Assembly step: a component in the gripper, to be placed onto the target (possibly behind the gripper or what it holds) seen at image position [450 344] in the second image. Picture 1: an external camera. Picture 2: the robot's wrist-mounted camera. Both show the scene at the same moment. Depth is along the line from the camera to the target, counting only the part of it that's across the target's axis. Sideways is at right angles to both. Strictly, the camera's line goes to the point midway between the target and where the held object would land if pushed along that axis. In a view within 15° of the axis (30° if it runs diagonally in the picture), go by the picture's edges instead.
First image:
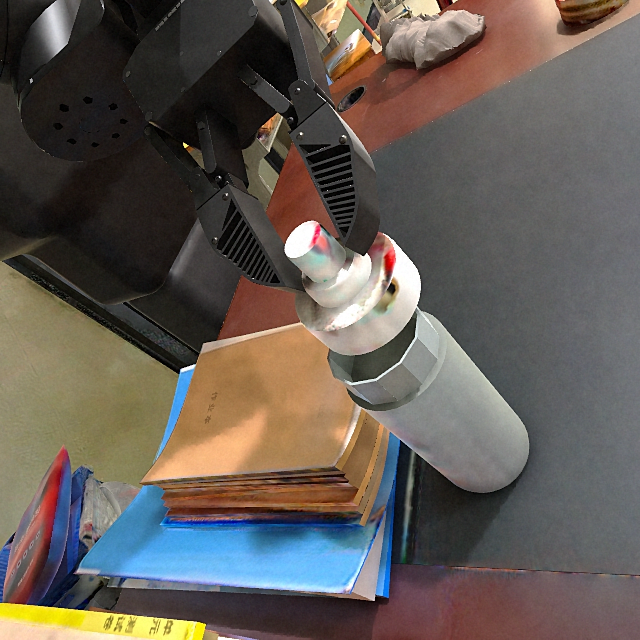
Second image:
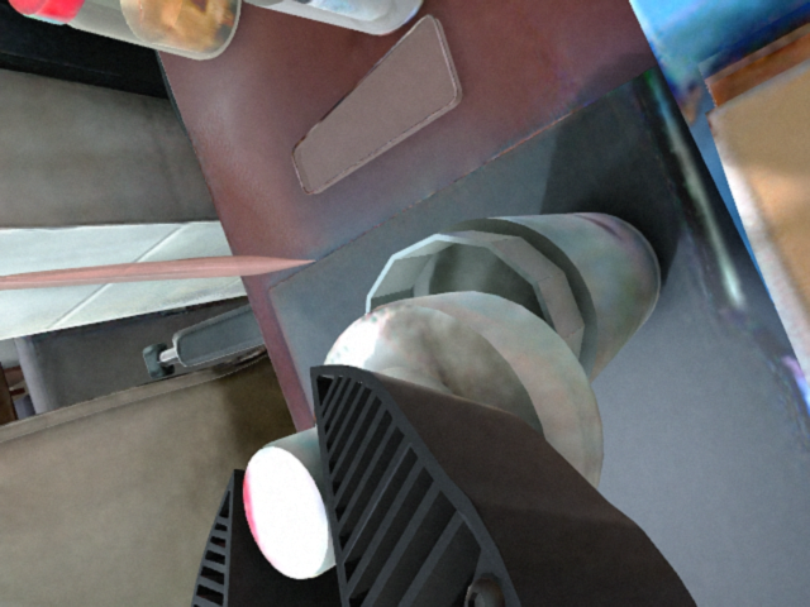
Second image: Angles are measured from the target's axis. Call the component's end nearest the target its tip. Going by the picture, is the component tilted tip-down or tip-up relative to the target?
tip-down
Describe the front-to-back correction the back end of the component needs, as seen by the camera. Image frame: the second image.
Leaning toward the camera
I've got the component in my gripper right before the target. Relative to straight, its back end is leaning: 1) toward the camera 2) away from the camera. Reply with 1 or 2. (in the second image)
2
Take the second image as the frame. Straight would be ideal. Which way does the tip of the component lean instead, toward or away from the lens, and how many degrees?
Toward the lens, 2°
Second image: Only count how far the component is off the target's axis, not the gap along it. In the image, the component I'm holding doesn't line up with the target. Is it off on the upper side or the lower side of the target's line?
lower
